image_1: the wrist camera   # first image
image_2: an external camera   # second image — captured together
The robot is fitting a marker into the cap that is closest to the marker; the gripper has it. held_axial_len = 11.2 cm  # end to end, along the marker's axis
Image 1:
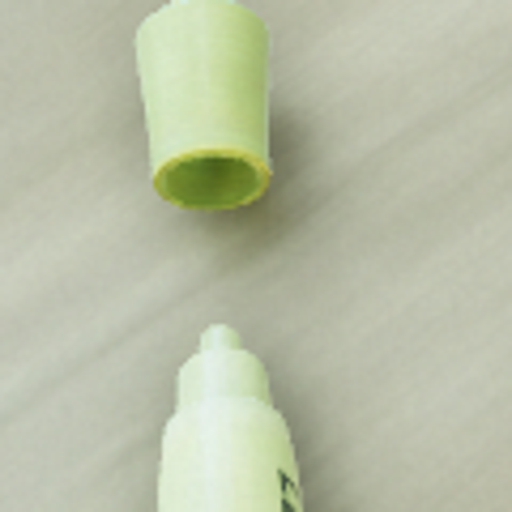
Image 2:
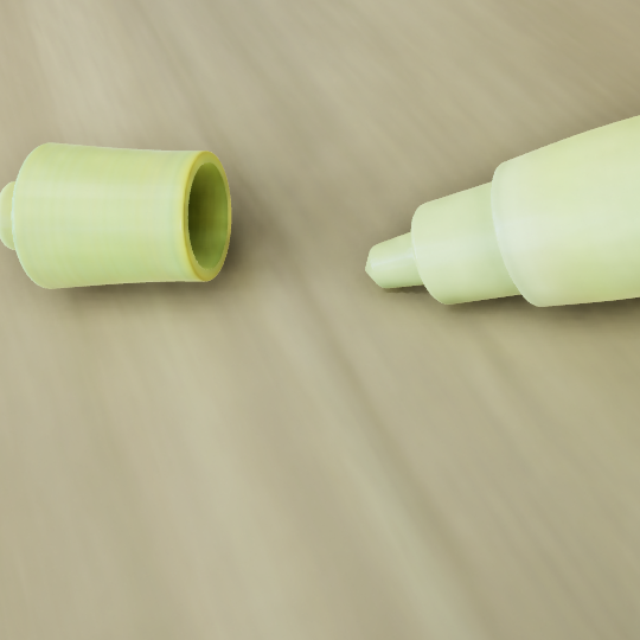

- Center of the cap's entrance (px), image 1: (211, 181)
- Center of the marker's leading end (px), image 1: (219, 328)
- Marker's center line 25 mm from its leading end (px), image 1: (228, 471)
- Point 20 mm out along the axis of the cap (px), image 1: (220, 317)
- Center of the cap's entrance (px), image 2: (208, 216)
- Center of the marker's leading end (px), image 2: (364, 270)
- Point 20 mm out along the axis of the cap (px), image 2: (375, 216)
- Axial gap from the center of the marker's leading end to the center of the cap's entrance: 17.4 mm
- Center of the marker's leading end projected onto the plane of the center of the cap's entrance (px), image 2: (226, 267)
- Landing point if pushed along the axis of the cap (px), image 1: (212, 214)

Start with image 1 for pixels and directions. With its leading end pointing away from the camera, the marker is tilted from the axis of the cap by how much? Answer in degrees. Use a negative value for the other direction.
19

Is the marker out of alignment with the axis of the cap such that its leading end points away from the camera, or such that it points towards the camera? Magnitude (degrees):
Away, 19 degrees

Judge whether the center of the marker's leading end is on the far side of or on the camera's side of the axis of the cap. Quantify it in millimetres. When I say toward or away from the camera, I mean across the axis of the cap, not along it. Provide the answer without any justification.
Far side, 8.7 mm

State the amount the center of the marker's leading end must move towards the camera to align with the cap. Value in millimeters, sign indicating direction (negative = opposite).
8.7

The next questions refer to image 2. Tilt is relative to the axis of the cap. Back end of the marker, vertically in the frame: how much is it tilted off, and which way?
13°, up

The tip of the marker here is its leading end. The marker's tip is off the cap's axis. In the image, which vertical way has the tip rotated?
Down
